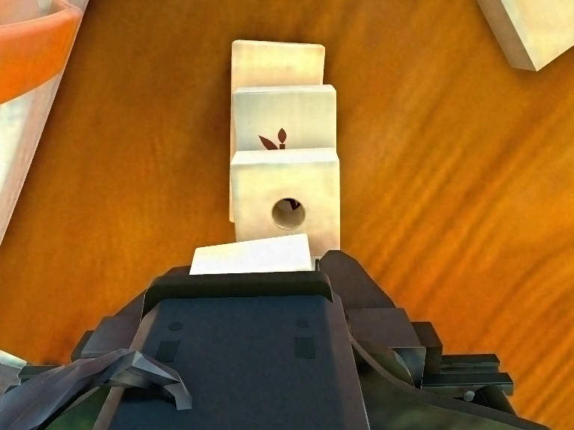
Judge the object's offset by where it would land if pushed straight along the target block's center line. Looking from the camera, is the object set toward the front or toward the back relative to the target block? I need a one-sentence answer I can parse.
It is set toward the back.
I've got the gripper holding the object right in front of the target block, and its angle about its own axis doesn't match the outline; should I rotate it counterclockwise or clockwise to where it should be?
Rotate it 6.1° clockwise.
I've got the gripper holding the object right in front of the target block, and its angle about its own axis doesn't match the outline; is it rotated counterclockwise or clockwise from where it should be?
It's rotated 6.1° counterclockwise from where it should be.
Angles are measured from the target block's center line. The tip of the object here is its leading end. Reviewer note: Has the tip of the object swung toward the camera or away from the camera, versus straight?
The tip has swung 10.0° toward the camera.
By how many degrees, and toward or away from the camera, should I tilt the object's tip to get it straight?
10.0 degrees, away from the camera.
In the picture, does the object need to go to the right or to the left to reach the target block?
It needs to go to the right.
